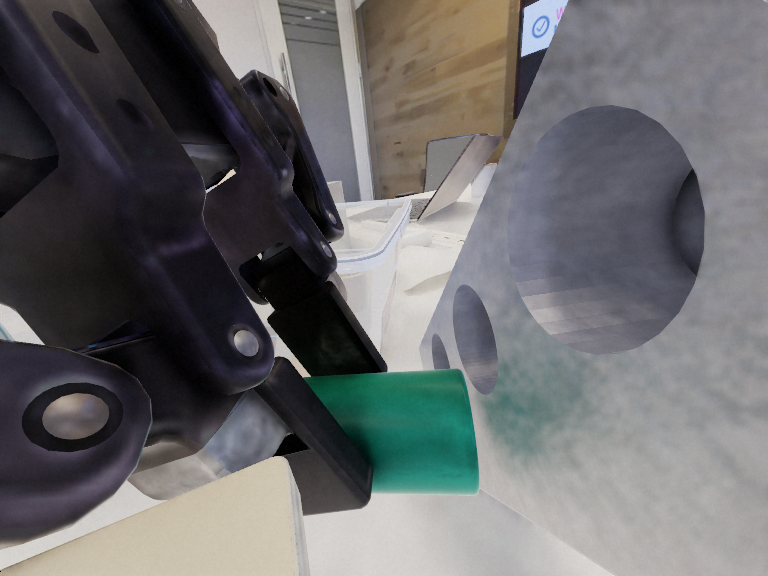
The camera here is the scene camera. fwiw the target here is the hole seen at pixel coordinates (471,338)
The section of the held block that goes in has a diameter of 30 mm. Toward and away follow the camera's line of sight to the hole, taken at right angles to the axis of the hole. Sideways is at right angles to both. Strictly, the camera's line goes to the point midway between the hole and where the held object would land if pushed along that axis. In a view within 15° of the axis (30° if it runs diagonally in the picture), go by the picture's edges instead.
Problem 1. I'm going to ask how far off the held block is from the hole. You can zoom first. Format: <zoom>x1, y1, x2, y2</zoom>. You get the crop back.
<zoom>260, 166, 670, 576</zoom>
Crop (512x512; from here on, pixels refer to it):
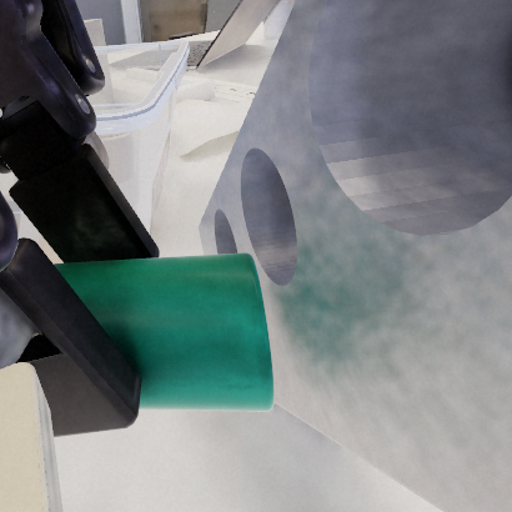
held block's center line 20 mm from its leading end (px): [167, 326]
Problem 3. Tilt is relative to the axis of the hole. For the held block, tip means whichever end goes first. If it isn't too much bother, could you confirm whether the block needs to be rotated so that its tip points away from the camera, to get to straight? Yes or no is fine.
Yes
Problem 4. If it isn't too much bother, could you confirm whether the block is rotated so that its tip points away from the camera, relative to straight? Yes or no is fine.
No
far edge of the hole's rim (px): [246, 225]
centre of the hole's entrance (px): [263, 214]
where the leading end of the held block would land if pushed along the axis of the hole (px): [290, 319]
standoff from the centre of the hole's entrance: 6 mm
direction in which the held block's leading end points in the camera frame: [0.98, -0.10, -0.16]
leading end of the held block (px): [261, 324]
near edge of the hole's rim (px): [289, 199]
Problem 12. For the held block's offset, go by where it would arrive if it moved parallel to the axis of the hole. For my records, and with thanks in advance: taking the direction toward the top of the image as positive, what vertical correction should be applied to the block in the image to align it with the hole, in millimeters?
+23 mm
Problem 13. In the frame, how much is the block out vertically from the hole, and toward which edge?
23 mm, toward the bottom edge
